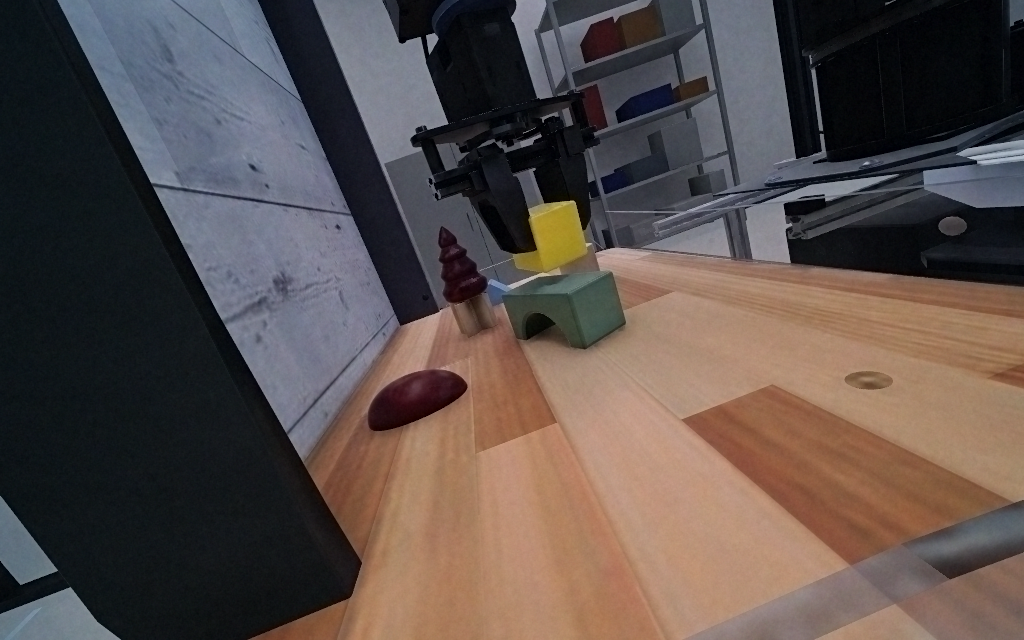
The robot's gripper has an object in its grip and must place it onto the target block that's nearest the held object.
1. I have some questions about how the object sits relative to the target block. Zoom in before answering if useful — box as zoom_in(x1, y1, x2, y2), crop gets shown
zoom_in(440, 120, 670, 350)
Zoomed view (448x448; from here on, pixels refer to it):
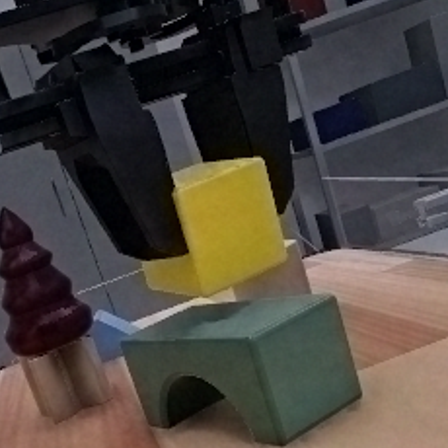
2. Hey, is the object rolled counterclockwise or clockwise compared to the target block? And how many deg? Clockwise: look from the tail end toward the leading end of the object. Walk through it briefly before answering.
Across its leading end, its midline runs from x=174, y=295 to x=256, y=257
Matched to the target block, that would run from x=177, y=295 to x=254, y=257
So it's rolled about 5° clockwise
So: clockwise, 5°
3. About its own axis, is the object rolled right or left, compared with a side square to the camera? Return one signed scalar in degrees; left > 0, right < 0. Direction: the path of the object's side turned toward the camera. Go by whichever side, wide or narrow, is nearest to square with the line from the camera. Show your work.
Across its leading end, its midline runs from x=174, y=295 to x=256, y=257
Square to the camera, that would run from x=166, y=290 to x=268, y=262
So it's rolled about 32° right
So: -32
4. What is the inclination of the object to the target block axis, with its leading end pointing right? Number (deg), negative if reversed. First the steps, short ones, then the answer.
Leading end at x=216, y=276
20 mm back along its center line: x=199, y=207
If it were straight, that would be at x=194, y=207
The difference has a component of 3.9 px right
At about 3.69 px/mm, that's 3.9 / 3.69 = 1.1 mm
Its tail end leans asin(1.1 / 20) = 3° that way, so its leading end points left
So: -3
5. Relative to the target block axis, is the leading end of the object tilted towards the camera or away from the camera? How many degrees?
away, 7°
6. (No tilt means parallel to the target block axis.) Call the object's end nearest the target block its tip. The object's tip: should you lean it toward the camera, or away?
toward
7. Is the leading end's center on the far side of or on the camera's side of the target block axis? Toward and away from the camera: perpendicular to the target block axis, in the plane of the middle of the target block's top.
far side
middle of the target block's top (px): x=215, y=317
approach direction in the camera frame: [0.33, 0.91, 0.24]
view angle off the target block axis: 79°
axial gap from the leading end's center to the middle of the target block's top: 8.8 mm
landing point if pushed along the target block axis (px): x=226, y=305
